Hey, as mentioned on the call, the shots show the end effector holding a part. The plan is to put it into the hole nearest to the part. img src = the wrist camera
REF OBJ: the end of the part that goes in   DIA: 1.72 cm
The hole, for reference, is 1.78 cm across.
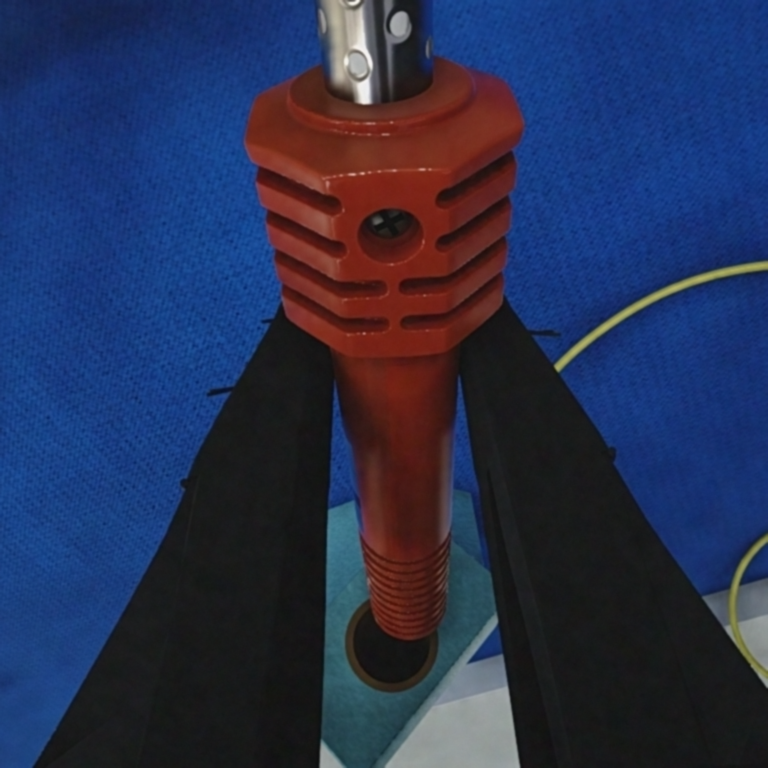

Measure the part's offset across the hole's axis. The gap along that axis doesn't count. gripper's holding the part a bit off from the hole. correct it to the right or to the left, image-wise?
to the left
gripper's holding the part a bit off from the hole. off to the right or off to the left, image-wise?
to the right
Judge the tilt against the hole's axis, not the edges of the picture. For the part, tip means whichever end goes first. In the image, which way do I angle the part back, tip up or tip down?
Tip up
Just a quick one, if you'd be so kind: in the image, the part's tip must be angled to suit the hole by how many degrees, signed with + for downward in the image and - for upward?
-11°
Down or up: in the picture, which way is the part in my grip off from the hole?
up
